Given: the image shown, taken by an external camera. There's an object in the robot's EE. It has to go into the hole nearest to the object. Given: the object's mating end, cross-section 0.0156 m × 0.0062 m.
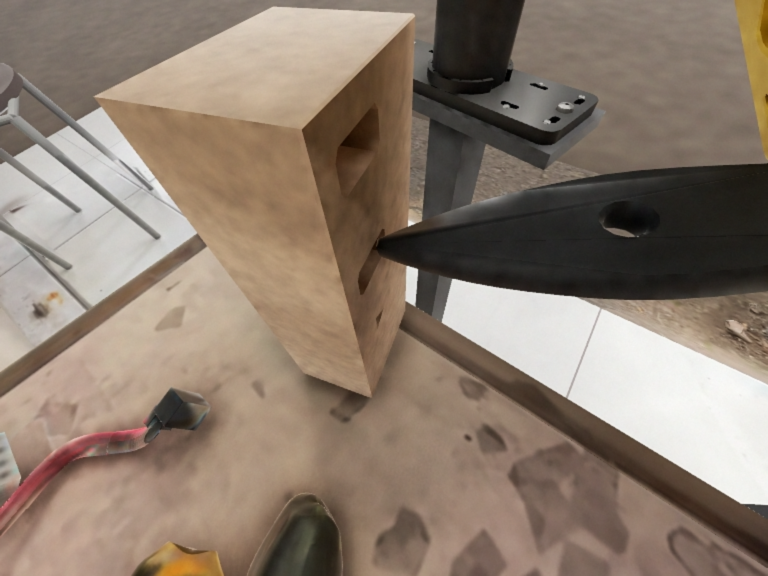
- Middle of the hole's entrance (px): (372, 261)
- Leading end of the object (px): (378, 247)
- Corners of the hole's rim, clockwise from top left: (384, 224), (385, 248), (361, 298), (356, 277)
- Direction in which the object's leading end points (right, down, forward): [-0.96, 0.02, 0.29]
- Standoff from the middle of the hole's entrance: 1 mm
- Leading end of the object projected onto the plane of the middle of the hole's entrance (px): (373, 246)

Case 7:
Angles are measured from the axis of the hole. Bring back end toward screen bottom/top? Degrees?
Toward screen bottom, 16°

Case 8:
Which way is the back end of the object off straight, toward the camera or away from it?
Toward the camera, by 3°.

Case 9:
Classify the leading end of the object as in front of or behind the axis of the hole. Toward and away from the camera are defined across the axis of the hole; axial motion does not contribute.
In front

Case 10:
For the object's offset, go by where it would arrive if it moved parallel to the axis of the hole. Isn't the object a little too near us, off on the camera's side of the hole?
Yes

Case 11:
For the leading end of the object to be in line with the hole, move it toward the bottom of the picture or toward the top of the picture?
Down

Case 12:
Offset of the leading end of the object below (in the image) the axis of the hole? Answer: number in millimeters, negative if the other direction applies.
-4

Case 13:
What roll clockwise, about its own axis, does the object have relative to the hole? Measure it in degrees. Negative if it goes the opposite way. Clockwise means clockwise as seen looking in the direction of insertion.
-4

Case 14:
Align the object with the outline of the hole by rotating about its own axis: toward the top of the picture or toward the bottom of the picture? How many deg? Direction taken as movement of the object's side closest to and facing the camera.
4° up
